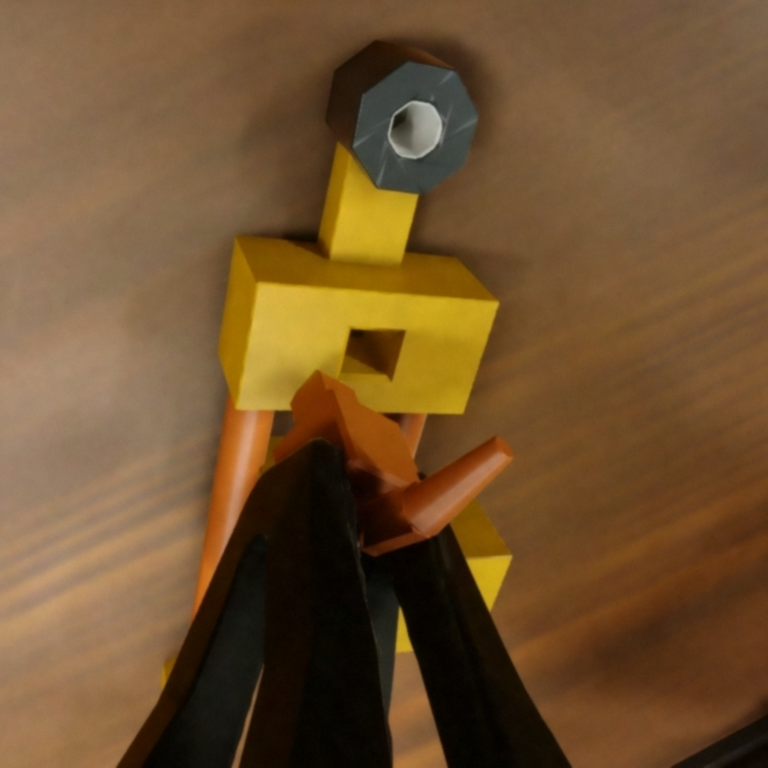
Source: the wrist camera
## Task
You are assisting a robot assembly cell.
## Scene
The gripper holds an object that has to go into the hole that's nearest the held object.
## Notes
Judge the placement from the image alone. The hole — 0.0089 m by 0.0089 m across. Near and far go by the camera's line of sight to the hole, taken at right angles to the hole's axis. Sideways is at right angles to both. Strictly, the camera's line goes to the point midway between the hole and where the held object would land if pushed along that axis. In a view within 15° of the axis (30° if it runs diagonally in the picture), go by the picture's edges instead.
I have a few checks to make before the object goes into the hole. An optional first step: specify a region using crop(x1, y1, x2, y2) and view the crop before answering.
crop(130, 250, 430, 550)
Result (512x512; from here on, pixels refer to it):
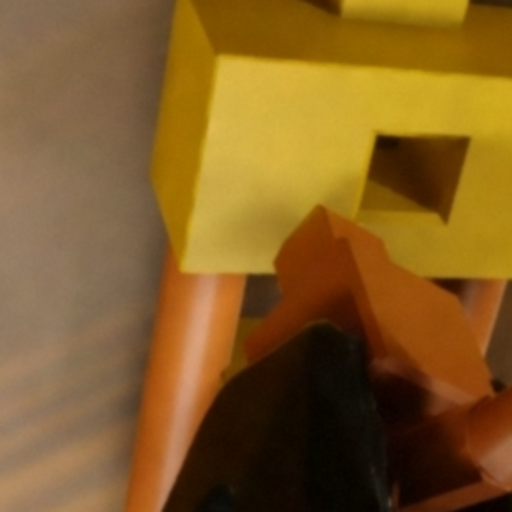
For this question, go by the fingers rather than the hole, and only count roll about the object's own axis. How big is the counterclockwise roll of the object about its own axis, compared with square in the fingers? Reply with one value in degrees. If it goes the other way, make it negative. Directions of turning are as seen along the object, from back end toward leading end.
-6
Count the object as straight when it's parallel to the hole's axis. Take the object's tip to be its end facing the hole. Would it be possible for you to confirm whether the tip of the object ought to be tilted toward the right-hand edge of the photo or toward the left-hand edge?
It ought to be tilted toward the left-hand edge.
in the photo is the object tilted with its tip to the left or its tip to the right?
right
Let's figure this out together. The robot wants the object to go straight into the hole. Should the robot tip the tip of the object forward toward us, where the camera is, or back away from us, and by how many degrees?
Back away from us, 3 degrees.
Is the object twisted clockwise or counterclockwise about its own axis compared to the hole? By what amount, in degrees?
clockwise, 26°
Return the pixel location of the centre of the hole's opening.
(410, 179)
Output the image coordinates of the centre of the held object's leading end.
(322, 233)
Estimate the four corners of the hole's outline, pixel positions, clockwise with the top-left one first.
(376, 135), (464, 140), (442, 221), (356, 218)
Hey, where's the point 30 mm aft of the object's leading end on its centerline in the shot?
(393, 451)
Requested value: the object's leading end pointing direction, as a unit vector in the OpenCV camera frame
[-0.26, -0.60, 0.76]
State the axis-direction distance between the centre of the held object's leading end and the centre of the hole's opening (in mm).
3.6 mm
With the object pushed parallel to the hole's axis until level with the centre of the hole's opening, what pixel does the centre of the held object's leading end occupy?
(313, 214)
